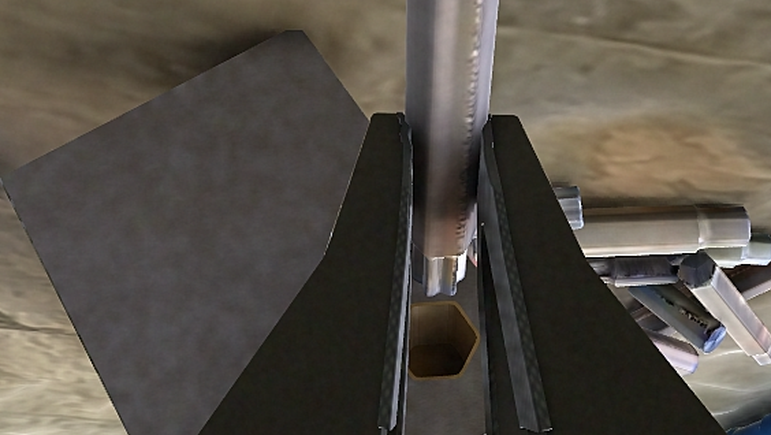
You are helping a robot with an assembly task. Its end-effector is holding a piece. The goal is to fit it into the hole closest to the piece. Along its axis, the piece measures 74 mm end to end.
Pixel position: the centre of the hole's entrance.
(435, 340)
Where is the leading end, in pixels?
(438, 277)
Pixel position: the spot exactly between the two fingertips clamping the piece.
(444, 143)
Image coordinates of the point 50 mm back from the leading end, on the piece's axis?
(449, 62)
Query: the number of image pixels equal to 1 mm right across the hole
5.6
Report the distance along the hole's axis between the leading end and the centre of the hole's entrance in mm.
28.0 mm
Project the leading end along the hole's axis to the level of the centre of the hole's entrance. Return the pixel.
(436, 340)
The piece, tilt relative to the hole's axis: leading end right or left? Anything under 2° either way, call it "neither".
neither
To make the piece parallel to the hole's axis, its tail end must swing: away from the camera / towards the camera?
towards
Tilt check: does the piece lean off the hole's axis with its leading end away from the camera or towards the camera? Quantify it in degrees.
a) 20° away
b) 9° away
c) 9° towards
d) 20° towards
c
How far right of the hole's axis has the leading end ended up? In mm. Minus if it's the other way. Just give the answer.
0.2
